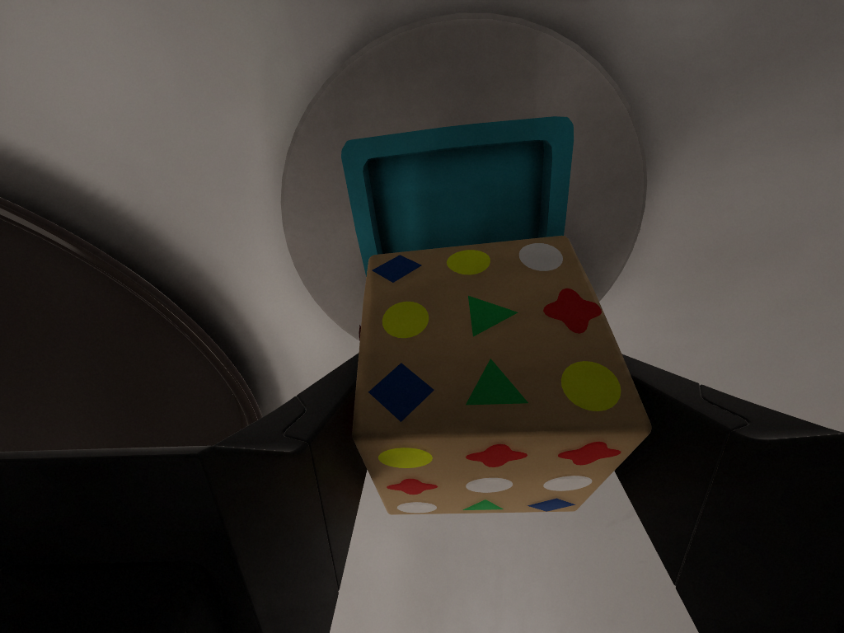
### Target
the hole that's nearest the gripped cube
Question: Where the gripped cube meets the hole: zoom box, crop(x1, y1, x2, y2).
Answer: crop(230, 50, 730, 550)
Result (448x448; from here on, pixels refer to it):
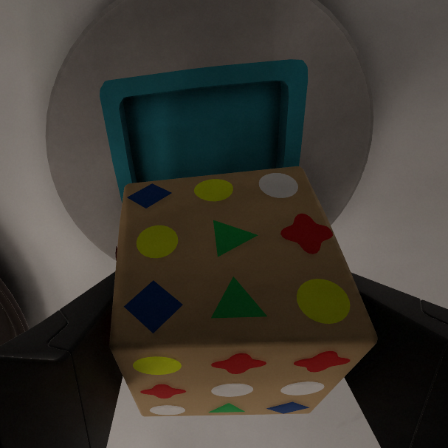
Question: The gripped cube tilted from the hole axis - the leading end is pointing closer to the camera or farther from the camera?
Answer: closer
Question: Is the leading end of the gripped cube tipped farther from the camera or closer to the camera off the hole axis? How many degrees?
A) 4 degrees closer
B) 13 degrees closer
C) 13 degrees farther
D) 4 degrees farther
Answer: B
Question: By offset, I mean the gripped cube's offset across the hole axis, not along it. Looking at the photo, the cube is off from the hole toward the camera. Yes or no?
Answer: No
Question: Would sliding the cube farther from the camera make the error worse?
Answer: Yes
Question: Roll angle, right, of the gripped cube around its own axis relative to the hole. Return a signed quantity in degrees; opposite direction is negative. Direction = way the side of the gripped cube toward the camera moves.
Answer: 0
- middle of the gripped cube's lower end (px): (213, 231)
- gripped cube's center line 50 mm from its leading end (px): (229, 365)
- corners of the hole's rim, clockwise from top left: (113, 98), (290, 75), (279, 225), (143, 238)
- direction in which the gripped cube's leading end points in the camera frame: [-0.01, -0.75, 0.66]
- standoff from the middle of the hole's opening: 16.7 mm
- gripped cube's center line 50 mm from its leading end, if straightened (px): (230, 343)
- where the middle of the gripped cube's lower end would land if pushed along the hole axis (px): (210, 209)
